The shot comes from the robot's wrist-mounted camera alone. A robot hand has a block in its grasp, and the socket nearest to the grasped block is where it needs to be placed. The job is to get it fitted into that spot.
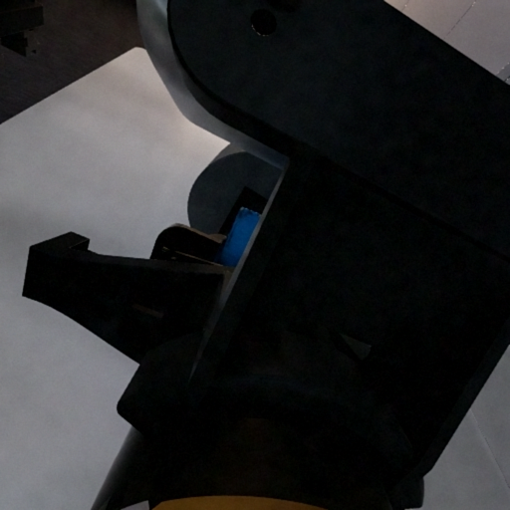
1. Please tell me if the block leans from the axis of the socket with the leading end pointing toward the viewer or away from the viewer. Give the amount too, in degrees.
19° toward

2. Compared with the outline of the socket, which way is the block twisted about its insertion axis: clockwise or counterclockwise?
It's twisted counterclockwise.

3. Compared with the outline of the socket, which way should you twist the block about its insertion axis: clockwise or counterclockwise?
Twist it clockwise.

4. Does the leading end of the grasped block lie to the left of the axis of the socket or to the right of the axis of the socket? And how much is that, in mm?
5.4 mm right

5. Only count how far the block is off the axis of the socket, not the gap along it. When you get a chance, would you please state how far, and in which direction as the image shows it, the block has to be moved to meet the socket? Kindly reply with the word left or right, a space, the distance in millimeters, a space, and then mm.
left 5.4 mm

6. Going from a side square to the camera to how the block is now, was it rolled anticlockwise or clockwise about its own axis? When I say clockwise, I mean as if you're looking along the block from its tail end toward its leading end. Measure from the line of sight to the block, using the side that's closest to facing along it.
Clockwise
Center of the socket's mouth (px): (259, 229)
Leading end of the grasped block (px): (264, 238)
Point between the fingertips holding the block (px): (254, 261)
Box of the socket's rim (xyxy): [217, 185, 307, 264]
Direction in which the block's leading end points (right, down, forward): [0.28, -0.83, 0.48]
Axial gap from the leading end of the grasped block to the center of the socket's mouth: 9.7 mm
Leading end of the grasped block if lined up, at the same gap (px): (256, 236)
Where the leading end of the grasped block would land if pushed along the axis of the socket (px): (266, 230)
